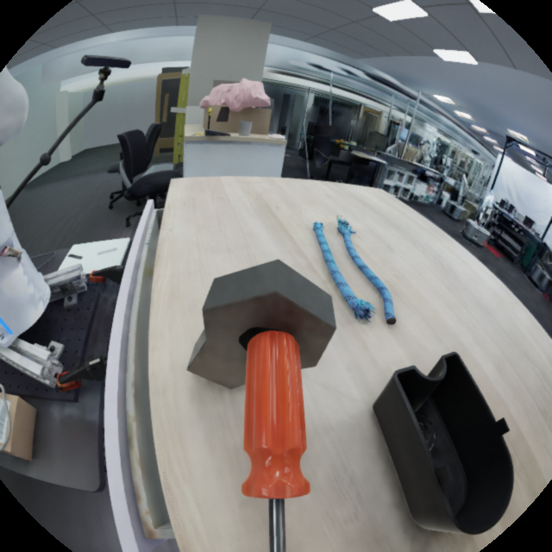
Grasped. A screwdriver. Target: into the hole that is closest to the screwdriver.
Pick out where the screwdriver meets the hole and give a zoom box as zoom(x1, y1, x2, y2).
zoom(140, 242, 450, 552)
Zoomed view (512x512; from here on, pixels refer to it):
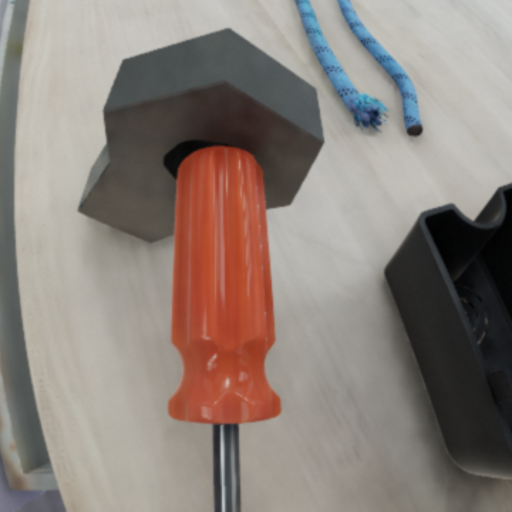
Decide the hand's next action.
Swing the screwdriver's rear end 4.9° left and 4.0° closer to the camera, pivoting on its leading end. Shift the screwdriver 4.5 mm left and 9.4 mm farther from the camera. Then push it straight in.
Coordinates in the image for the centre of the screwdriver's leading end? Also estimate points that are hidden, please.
[219, 162]
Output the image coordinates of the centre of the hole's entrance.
[207, 167]
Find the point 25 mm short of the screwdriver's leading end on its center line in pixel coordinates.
[221, 228]
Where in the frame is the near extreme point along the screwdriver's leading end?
[222, 142]
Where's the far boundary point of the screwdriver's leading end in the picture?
[217, 180]
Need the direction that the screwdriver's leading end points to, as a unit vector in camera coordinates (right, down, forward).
[-0.02, -0.68, 0.73]
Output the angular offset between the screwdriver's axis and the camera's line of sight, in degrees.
58.6
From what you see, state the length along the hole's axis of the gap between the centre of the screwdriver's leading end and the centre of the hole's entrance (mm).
4.1
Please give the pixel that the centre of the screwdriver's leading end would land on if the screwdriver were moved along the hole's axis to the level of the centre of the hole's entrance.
[220, 153]
